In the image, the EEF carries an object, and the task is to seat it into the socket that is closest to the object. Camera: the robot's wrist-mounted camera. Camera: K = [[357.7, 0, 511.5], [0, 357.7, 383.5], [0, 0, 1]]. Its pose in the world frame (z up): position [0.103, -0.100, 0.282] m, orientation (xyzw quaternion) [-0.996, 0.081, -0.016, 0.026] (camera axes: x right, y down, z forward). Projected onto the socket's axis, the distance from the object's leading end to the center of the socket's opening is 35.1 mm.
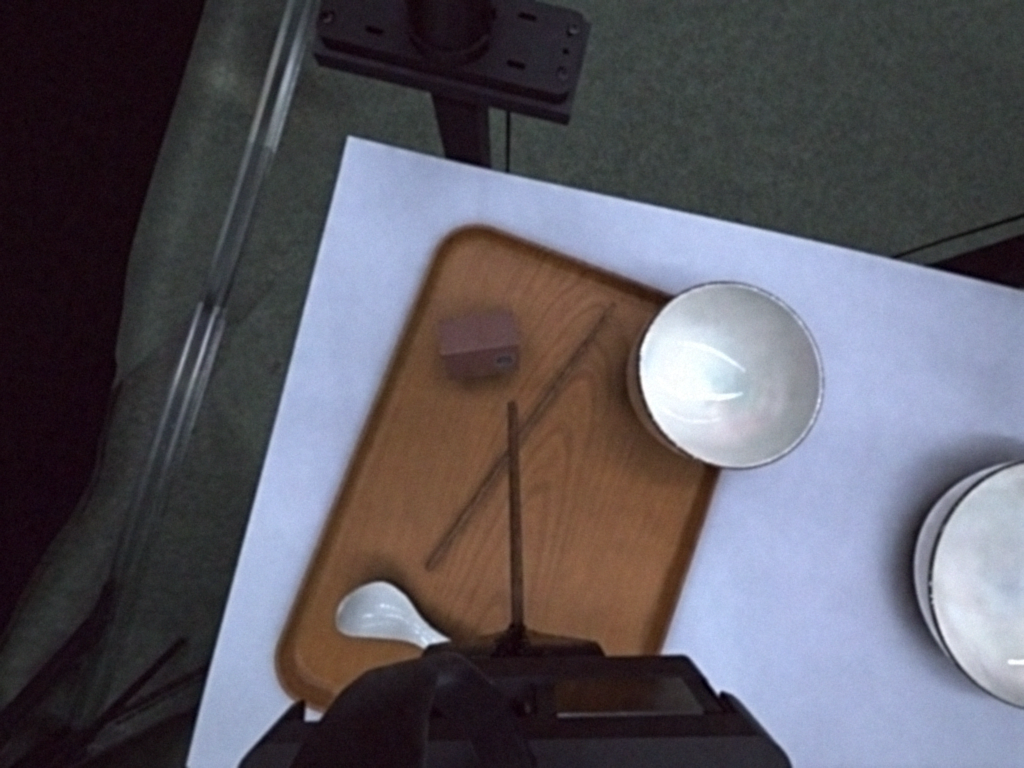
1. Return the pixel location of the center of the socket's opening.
(504, 360)

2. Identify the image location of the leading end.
(512, 403)

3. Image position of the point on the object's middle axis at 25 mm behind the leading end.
(513, 441)

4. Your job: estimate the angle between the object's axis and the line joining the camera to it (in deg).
61.3

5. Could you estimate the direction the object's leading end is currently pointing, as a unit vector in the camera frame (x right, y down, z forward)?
[-0.02, -0.85, 0.53]

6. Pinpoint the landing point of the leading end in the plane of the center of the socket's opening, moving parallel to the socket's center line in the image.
(503, 355)

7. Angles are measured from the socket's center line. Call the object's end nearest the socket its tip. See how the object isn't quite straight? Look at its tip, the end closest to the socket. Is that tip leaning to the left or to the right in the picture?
Right

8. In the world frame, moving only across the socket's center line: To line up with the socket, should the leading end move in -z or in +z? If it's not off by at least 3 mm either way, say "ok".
-z

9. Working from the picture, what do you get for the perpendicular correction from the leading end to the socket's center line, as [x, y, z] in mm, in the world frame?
[-0.1, -2.6, -5.3]

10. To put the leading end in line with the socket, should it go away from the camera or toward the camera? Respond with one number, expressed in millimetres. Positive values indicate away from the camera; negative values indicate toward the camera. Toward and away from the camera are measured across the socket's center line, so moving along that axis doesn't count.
6

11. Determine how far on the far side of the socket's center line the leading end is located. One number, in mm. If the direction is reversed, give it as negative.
-6

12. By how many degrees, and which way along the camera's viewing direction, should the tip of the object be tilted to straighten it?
2.9° toward the camera

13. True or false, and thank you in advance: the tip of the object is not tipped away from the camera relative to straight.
False

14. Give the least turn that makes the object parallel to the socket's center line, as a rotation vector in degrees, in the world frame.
[3, 3, 7]

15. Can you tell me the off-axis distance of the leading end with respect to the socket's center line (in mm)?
6
